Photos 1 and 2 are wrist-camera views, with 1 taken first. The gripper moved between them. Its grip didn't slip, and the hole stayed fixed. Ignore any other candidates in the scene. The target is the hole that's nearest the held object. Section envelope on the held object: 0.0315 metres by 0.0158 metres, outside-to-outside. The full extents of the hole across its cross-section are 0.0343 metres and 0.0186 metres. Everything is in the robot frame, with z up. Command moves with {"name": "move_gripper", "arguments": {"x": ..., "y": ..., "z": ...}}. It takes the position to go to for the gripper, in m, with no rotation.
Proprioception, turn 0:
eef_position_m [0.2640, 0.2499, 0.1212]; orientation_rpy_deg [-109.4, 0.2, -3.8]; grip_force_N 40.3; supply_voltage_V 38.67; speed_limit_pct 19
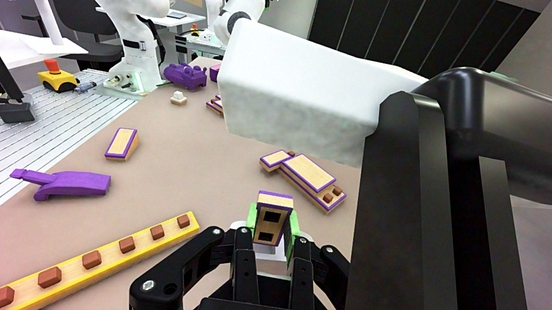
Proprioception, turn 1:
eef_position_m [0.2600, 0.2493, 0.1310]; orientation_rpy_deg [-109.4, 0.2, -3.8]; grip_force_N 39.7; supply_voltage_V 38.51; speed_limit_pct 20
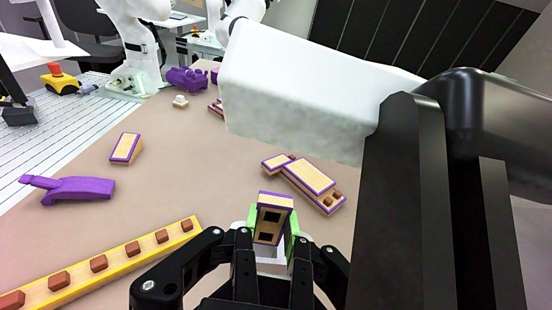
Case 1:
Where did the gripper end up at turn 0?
[0.2640, 0.2499, 0.1212]

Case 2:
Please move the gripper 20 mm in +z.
{"name": "move_gripper", "arguments": {"x": 0.2600, "y": 0.2493, "z": 0.1510}}
